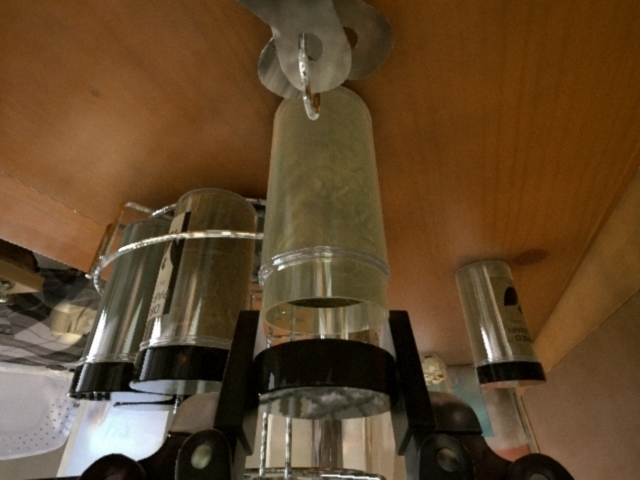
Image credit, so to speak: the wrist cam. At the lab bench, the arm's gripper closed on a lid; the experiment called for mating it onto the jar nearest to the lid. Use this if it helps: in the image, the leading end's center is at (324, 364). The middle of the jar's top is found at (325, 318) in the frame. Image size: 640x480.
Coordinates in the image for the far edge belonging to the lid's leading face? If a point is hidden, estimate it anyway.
(324, 383)

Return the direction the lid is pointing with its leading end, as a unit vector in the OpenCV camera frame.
[0.00, -0.79, 0.62]

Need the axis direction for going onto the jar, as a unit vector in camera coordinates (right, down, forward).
[-0.01, -0.87, 0.50]

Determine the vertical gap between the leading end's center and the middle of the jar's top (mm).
12.2

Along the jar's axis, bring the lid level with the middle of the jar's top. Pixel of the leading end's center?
(323, 327)

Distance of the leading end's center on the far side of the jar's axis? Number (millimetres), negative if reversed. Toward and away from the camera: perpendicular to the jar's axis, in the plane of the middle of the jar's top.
9.7

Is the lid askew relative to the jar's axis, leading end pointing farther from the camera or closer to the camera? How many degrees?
8.1 degrees farther
